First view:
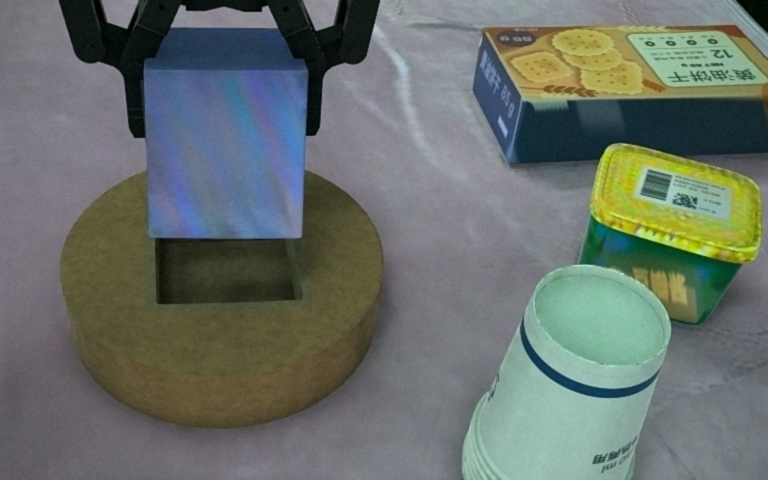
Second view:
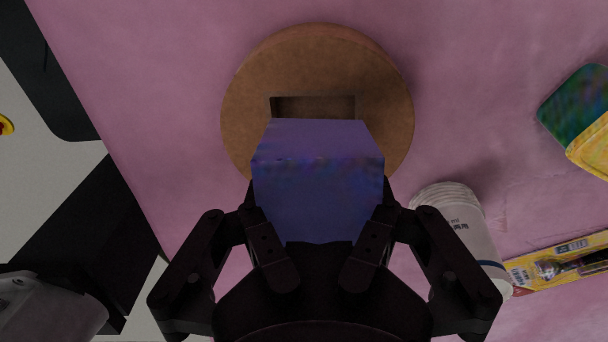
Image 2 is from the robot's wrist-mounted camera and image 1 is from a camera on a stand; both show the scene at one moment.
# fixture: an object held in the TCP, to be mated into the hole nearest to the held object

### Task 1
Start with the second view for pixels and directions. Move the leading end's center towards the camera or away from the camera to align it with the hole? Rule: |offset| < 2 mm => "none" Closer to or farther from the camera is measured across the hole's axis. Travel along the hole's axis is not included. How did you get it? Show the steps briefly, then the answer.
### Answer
The second view: leading end at x=316, y=164, hole at x=316, y=136
The first view: leading end at x=226, y=204, hole at x=226, y=250
Let g be the gap along the axis, d the offset away from the second view's camera, and s the offset to the right in the second view
s ≈ 0.6 mm
In the second view it looks 21.2 mm out along the axis: 0.53 g + 0.85 d = 21.2
In the first view it looks 21.9 mm out along the axis: 0.73 g - 0.68 d - 0.01 s = 21.9
Solving: g = 33.7 mm, d = 3.9 mm
=> towards
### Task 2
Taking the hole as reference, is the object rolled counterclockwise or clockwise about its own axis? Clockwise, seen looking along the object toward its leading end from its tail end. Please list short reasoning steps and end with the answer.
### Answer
Across its leading end, its midline runs from x=271, y=163 to x=362, y=165
Matched to the hole, that would run from x=271, y=165 to x=362, y=163
So it's rolled about 3° clockwise
=> clockwise
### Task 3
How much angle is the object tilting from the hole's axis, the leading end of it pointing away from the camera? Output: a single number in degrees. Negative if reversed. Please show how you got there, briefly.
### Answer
If it were straight, the object would be seen about 37° from end-on
It's seen about 22° from end-on
Its tail end leans 37 - 22 = 15° towards the camera, so its leading end points away from the camera
=> 15
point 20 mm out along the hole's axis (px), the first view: x=225, y=221
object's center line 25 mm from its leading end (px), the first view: x=224, y=156
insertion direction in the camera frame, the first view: [-0.10, 0.74, 0.67]
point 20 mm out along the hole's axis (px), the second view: x=316, y=150
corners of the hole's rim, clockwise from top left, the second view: x=269, y=96, x=361, y=94, x=356, y=170, x=278, y=171
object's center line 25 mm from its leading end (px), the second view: x=316, y=178
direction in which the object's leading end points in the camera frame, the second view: [0.04, -0.40, 0.92]
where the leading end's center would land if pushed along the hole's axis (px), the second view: x=316, y=140
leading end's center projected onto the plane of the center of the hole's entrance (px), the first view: x=227, y=256
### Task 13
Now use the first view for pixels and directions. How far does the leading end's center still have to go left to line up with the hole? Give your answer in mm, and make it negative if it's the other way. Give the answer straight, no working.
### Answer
0.5
